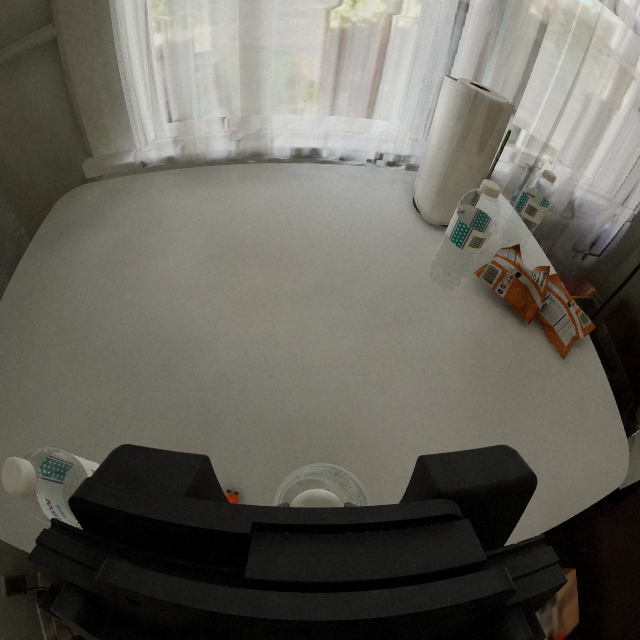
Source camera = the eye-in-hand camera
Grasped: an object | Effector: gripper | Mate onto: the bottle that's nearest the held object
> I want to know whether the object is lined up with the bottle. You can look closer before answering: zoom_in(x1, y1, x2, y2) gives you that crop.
zoom_in(240, 430, 370, 560)
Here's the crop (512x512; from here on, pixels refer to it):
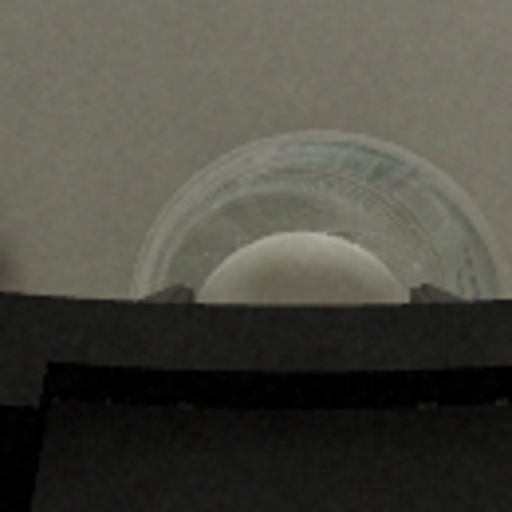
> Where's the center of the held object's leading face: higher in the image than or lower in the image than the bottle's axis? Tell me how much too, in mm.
lower, 3 mm
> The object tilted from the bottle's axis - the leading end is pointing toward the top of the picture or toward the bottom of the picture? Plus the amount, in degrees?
Unclear from this view: somewhere between 27° up and 10° down. I'd look again from closer, or from another side.
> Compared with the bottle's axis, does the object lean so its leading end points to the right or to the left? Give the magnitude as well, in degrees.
Can't tell exactly from this view: probably between 17° left and 20° right. I'd look again from closer, or from another side.
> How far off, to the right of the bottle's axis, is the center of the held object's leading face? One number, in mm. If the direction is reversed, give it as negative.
-7
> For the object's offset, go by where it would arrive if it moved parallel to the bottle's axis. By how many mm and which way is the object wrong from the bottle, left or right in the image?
7 mm left
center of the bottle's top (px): (353, 314)
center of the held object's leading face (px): (302, 335)
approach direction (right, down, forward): [-0.08, 0.55, 0.83]
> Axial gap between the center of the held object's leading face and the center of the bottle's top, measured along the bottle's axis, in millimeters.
Hard to tell when looking along the axis: about 0 to 11 mm. A side view would help.
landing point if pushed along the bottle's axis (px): (300, 334)
